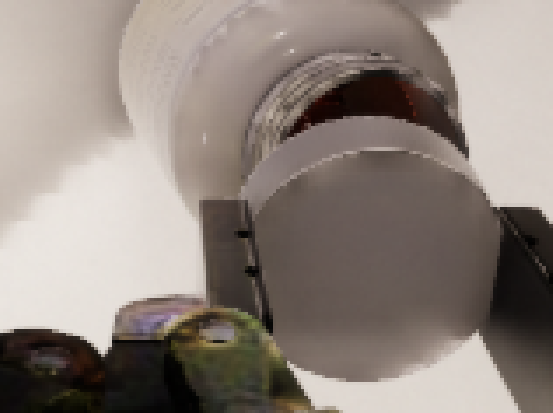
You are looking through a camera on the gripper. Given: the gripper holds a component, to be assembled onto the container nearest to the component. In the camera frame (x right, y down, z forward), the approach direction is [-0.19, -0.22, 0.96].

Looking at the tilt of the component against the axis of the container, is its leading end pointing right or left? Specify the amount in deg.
Right, 11°

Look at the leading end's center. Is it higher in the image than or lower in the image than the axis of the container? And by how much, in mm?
Lower, 6.2 mm

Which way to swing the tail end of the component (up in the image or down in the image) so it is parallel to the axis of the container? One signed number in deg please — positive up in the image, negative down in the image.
10

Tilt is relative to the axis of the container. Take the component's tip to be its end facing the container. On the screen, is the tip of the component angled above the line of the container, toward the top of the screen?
Yes

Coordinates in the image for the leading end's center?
[359, 233]

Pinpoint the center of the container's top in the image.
[370, 174]

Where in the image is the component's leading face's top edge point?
[368, 115]

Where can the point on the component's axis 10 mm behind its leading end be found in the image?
[370, 267]

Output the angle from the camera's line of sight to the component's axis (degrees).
31°

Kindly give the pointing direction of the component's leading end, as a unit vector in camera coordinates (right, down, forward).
[-0.01, -0.39, 0.92]

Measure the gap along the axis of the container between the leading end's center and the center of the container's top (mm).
10.3 mm

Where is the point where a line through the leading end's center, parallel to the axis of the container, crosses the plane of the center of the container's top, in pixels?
[336, 212]

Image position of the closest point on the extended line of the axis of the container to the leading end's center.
[394, 193]

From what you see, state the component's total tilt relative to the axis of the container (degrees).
14°
